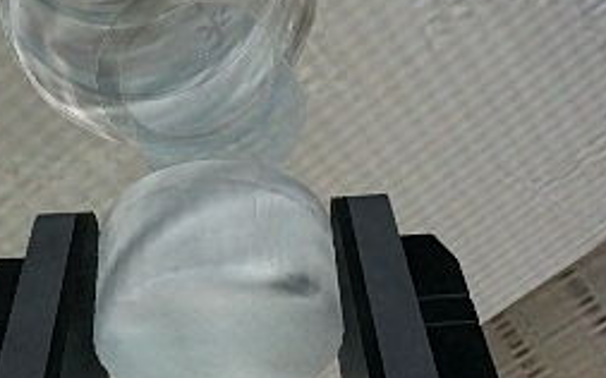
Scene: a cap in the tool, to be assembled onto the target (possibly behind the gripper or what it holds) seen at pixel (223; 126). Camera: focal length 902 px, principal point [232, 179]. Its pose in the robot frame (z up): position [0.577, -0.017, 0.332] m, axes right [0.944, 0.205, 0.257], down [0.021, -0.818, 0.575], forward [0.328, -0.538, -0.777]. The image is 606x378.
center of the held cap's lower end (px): [216, 243]
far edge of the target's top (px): [249, 189]
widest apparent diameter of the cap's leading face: 232 px
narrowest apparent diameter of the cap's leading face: 153 px
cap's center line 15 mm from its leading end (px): [220, 339]
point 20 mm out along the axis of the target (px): [263, 211]
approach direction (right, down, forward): [-0.26, -0.58, 0.78]
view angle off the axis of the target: 36 degrees
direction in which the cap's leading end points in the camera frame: [-0.05, -0.72, 0.70]
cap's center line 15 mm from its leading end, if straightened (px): [247, 323]
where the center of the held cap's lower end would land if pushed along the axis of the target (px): [187, 169]
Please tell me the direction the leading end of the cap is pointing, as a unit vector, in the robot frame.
[0.17, 0.20, -0.96]
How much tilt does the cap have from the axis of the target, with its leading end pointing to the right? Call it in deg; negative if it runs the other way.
+14
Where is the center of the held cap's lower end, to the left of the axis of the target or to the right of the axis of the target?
left
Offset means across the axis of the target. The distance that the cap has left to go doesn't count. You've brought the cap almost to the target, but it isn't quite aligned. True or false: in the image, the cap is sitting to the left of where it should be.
True
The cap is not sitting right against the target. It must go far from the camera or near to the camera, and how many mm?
Near to the camera, by 4.4 mm.
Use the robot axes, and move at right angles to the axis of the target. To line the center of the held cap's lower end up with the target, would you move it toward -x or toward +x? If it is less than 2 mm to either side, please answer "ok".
+x
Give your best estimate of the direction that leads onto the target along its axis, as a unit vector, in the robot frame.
[0.00, 0.00, -1.00]
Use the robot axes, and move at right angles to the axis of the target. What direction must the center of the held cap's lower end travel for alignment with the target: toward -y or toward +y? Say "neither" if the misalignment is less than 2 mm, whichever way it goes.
+y
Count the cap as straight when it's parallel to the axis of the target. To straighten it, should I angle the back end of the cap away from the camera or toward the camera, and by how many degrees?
Toward the camera, 5 degrees
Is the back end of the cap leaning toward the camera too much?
No
